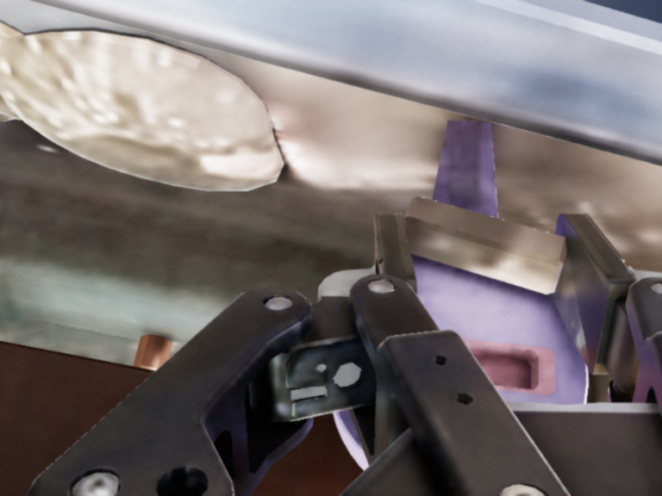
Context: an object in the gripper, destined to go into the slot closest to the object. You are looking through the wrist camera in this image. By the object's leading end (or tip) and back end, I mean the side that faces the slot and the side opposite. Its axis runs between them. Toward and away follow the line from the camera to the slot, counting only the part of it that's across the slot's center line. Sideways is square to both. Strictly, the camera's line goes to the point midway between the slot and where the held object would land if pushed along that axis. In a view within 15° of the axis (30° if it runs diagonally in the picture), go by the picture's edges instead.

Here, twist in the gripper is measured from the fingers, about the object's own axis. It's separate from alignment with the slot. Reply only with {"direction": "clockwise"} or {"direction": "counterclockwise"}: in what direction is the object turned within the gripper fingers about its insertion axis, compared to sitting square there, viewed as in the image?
{"direction": "clockwise"}
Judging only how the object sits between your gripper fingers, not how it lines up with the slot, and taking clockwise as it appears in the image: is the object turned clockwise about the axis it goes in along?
Yes
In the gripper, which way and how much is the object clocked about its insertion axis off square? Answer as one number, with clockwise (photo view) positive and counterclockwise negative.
21°
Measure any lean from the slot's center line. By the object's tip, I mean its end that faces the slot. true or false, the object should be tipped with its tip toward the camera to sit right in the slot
false
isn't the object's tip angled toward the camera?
yes
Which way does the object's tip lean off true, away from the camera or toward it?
Toward
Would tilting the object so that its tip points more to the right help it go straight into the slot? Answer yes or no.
no
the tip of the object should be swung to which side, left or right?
left
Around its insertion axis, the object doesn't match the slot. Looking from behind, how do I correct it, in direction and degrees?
Counter-clockwise by 14°
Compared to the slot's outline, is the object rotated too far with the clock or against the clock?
with
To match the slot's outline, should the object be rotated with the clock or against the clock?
against
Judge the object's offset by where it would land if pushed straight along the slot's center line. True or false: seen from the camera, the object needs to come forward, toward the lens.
True
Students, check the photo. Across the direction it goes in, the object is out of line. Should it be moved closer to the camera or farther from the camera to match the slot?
Closer
